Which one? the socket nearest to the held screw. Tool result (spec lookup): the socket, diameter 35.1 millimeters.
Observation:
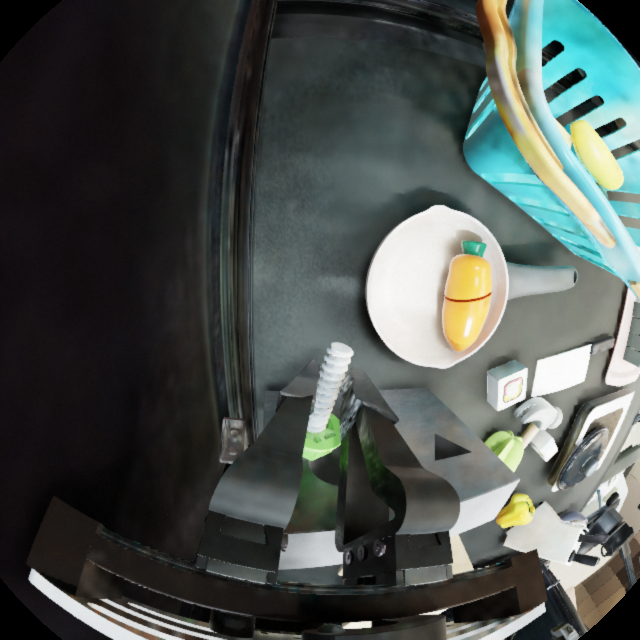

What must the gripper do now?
Tilt the held screw's tail end 10 degrees left and 5 degrees away from the camera, pivoting on its leading end. Move the held screw 19 mm right and 1 mm toward the camera. Then guide it straight in.
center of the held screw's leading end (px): (308, 442)
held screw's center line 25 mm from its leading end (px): (320, 408)
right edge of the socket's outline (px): (371, 466)
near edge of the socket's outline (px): (338, 485)
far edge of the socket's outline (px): (341, 443)
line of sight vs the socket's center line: 47 degrees
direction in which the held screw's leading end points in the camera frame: [-0.26, 0.90, 0.35]
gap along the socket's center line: 11 mm
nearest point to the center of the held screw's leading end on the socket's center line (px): (343, 448)
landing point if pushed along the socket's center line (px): (306, 457)
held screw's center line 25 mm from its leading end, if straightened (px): (311, 403)
